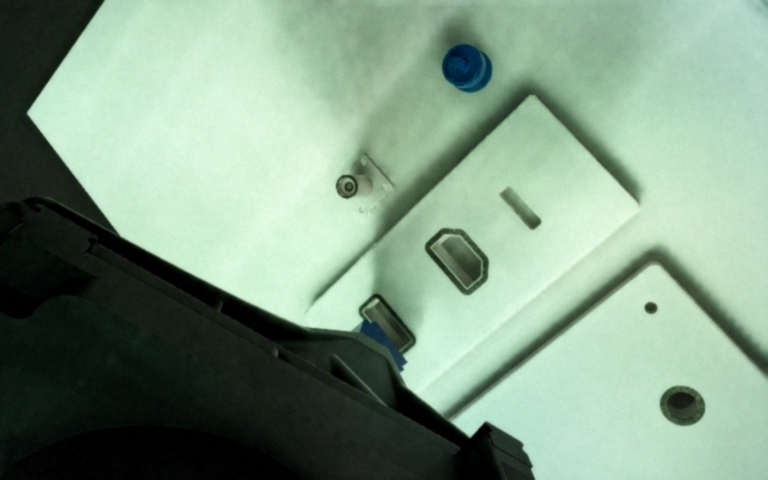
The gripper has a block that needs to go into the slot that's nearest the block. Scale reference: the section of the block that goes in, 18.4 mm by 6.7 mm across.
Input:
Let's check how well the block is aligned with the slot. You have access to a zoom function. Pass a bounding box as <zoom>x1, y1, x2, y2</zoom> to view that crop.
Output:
<zoom>320, 280, 450, 410</zoom>
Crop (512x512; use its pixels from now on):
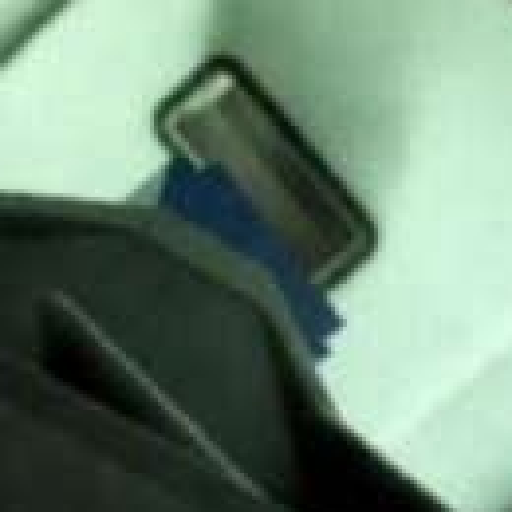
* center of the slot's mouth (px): (262, 179)
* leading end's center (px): (255, 263)
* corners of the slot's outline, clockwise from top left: (170, 123), (222, 76), (356, 236), (303, 282)
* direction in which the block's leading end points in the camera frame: [0.36, -0.04, 0.93]
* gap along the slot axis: 8.9 mm
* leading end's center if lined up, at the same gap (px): (227, 201)
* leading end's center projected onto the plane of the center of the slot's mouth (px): (289, 239)
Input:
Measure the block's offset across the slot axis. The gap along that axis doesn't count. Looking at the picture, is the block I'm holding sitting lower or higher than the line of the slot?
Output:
lower
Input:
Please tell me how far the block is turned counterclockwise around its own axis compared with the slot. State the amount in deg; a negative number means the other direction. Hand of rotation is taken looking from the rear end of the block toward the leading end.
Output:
-1.2
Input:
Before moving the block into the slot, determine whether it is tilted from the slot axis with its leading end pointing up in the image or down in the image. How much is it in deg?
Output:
down, 3.1 deg
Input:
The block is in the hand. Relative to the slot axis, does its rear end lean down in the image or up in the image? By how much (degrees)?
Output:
up, 3.1 deg
